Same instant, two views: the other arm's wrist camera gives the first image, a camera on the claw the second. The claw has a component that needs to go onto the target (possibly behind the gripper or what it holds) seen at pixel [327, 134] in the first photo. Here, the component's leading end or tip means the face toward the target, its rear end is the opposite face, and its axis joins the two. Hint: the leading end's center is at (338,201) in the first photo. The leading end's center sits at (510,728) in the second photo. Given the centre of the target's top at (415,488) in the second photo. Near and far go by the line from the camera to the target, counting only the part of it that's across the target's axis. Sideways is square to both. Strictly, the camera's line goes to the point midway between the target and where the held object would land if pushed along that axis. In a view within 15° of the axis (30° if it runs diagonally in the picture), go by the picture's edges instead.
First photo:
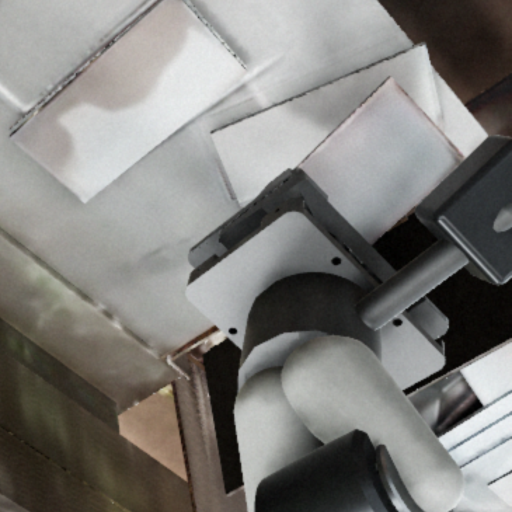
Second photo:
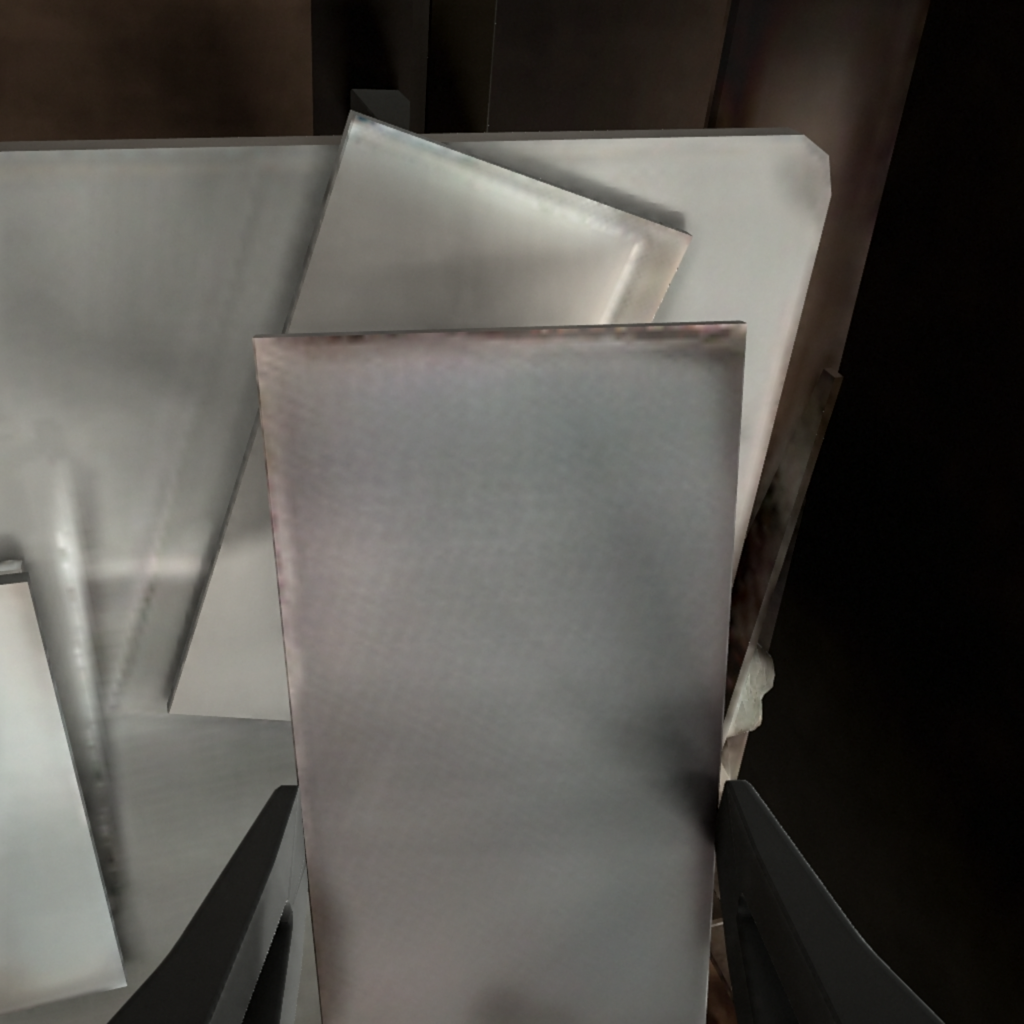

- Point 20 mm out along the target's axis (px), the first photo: (336,155)
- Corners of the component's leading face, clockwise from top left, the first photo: (217,242), (389,75), (464,157), (292,313)
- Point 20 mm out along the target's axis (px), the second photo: (445,554)
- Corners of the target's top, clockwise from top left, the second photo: (352,111), (696,235), (456,731), (165,714)
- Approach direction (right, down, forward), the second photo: [-0.32, -0.55, 0.77]
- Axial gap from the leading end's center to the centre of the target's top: 52.2 mm
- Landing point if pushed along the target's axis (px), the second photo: (420,524)
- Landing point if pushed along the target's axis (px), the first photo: (316,144)

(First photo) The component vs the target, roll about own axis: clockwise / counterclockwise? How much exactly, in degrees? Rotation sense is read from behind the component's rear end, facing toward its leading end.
21° counterclockwise

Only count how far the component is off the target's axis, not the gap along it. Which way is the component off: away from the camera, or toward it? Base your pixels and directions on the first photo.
away

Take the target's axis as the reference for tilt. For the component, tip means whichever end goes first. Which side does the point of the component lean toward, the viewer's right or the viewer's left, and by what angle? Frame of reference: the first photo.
The viewer's left, 11°

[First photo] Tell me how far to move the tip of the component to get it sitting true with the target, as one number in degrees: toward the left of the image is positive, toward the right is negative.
-11°

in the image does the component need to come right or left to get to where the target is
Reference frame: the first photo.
right

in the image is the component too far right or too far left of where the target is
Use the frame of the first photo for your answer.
too far left

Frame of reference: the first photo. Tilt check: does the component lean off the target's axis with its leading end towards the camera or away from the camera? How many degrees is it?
18° away

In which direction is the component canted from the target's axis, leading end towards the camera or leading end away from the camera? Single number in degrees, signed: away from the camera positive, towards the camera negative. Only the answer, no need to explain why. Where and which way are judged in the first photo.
18

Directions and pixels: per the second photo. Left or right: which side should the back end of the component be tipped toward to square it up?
Right

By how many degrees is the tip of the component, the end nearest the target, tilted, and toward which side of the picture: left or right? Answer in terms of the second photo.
8° to the right
